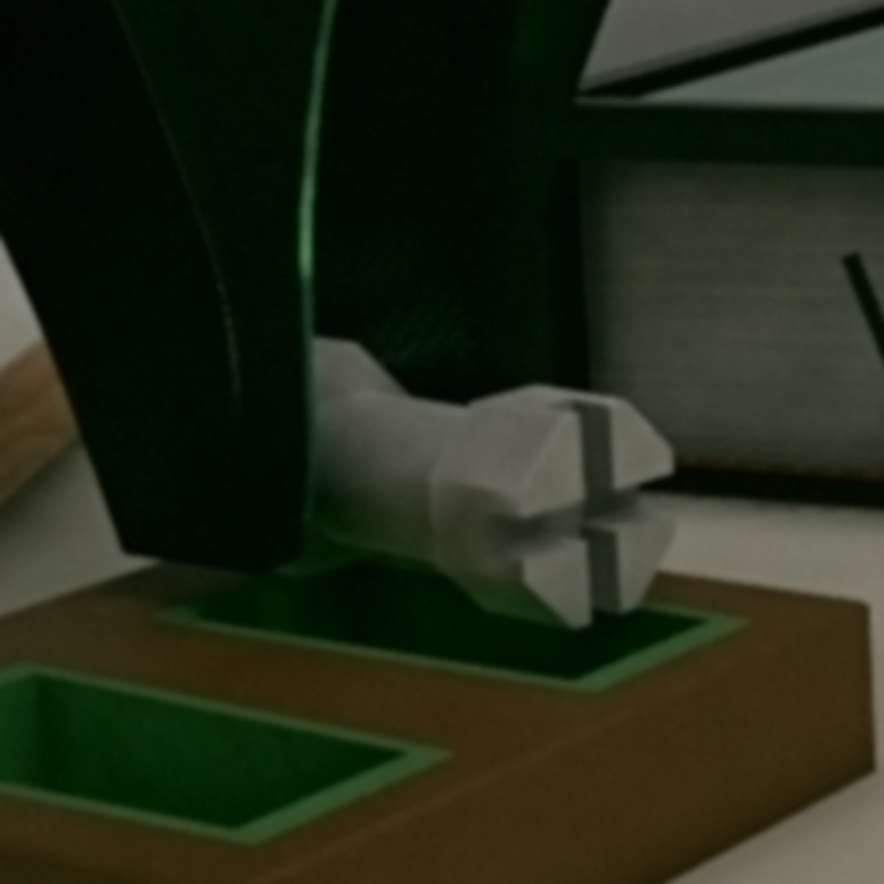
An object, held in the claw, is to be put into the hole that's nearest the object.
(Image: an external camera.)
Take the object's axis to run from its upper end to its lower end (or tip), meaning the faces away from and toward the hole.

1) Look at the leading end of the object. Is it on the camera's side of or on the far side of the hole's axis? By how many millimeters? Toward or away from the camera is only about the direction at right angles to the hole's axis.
7.5 mm to the far side
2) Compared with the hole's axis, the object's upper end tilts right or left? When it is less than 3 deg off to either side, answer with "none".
none
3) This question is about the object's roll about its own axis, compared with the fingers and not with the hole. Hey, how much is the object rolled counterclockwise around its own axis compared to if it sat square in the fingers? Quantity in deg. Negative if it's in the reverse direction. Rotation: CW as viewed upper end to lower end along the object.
-7
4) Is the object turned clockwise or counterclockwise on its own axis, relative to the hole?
Clockwise
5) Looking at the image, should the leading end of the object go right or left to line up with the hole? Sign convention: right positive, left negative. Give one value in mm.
0.6
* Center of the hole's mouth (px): [450, 617]
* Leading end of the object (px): [442, 592]
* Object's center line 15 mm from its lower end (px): [432, 441]
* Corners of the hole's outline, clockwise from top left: [187, 617], [350, 559], [719, 617], [565, 684]
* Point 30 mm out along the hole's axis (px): [428, 306]
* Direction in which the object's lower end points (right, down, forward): [0.04, 0.97, 0.25]
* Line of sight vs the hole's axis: 74 deg
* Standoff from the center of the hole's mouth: 0.4 mm
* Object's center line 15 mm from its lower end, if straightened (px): [431, 441]
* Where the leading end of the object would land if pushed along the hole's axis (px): [442, 596]
